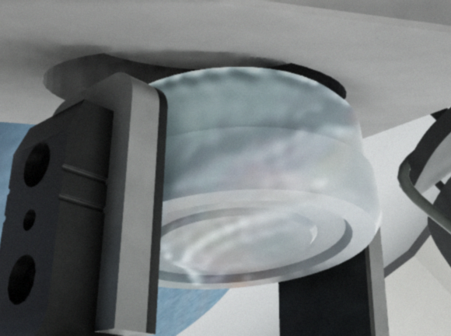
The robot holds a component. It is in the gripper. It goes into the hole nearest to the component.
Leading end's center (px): (225, 139)
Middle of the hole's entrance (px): (196, 95)
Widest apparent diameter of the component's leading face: 265 px
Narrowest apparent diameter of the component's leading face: 130 px
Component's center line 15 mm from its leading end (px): (231, 212)
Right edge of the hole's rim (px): (343, 101)
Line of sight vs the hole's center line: 76 degrees
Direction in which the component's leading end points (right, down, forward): [-0.08, -0.89, 0.44]
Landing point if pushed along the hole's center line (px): (227, 96)

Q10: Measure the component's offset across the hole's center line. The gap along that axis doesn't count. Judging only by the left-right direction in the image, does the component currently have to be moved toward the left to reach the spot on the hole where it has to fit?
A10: Yes

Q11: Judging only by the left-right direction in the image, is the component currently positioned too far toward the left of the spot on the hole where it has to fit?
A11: No

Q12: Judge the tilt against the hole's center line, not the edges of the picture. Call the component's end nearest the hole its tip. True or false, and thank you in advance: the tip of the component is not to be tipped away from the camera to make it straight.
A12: True

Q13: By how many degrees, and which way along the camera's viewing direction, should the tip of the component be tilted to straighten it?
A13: 19° toward the camera

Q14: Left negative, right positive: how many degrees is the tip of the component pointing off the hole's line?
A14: -5°

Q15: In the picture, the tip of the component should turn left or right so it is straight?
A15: right
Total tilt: 20 degrees
